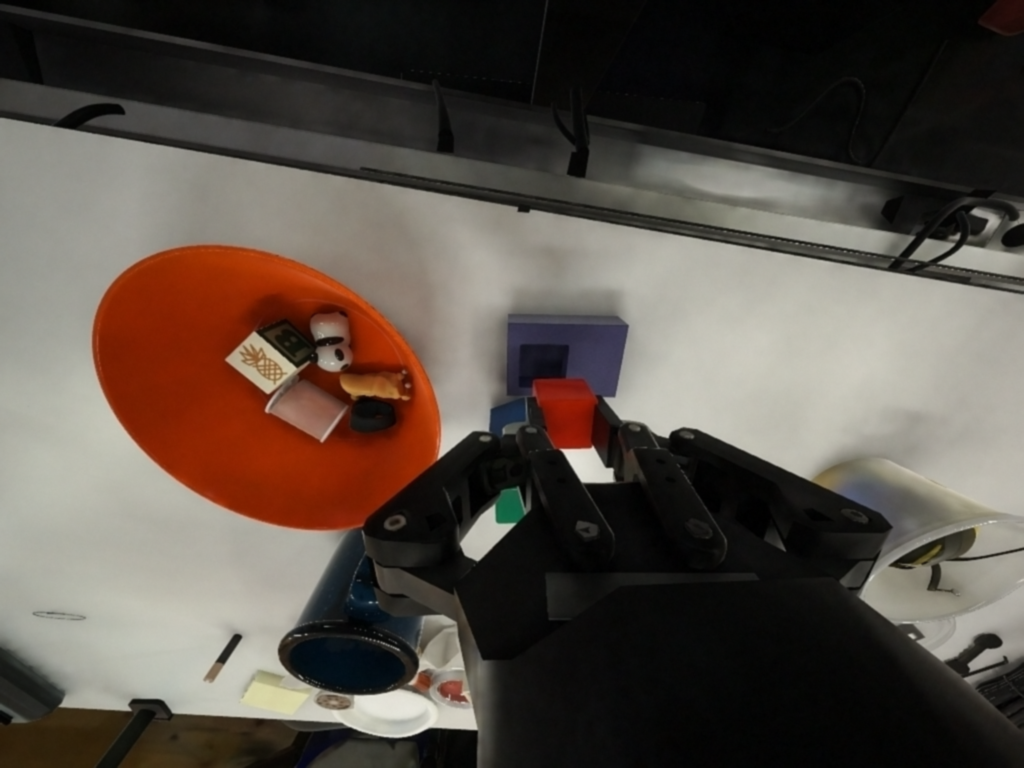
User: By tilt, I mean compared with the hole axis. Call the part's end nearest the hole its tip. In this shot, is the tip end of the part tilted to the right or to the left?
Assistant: It's tilted to the left.
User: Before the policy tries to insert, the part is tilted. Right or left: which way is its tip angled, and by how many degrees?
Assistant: Left, 2 degrees
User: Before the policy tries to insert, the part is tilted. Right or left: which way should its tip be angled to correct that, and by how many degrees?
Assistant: Right, 2 degrees
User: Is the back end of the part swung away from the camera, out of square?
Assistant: No
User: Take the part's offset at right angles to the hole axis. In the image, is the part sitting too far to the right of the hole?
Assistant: Yes
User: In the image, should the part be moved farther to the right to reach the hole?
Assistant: No
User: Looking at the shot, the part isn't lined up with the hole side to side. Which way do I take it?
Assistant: Left
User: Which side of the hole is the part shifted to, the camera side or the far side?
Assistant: The far side, 12 mm.
